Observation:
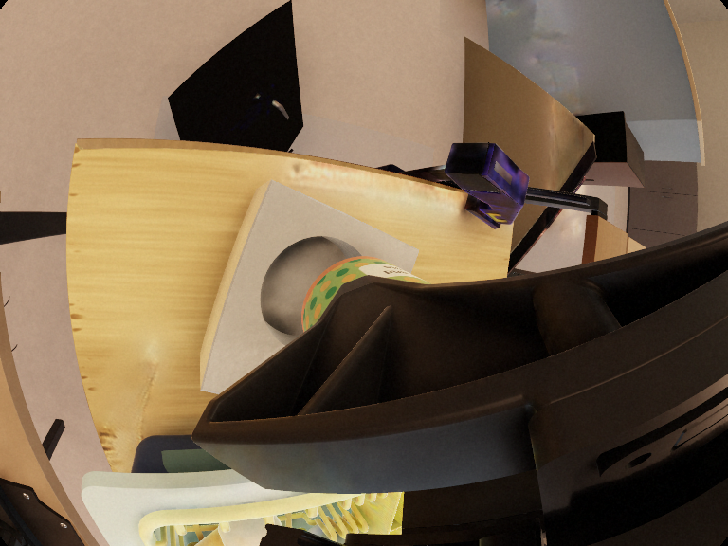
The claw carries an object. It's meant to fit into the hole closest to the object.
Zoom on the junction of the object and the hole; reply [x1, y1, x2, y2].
[220, 130, 490, 400]
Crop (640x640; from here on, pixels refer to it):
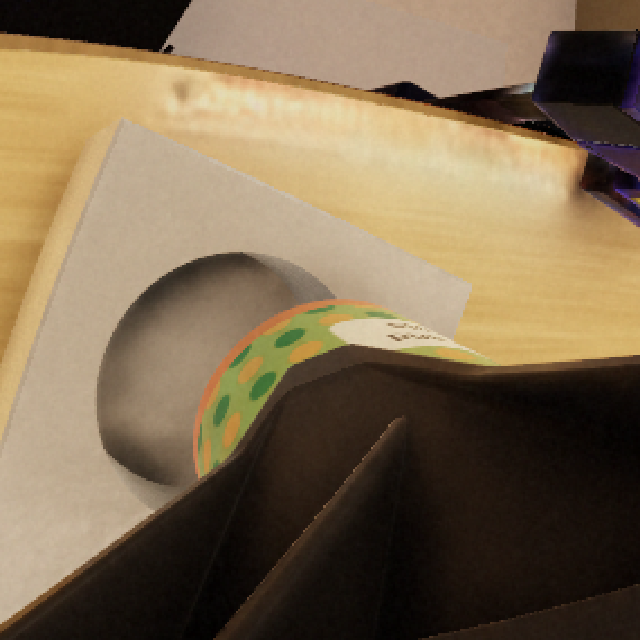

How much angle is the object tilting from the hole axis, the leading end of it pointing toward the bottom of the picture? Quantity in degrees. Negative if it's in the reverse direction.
-5

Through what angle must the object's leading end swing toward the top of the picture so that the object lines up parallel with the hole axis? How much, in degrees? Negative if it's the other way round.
-5

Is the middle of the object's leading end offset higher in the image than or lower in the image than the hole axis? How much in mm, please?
lower, 8 mm

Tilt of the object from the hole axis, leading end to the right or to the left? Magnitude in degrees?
right, 7 deg
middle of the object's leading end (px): x=329, y=434
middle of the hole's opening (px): x=238, y=396
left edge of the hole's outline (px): x=96, y=413
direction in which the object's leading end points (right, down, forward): [-0.35, -0.26, 0.90]
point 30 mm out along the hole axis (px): x=294, y=434
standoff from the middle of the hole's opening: 12 mm
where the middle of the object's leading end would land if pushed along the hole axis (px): x=306, y=419
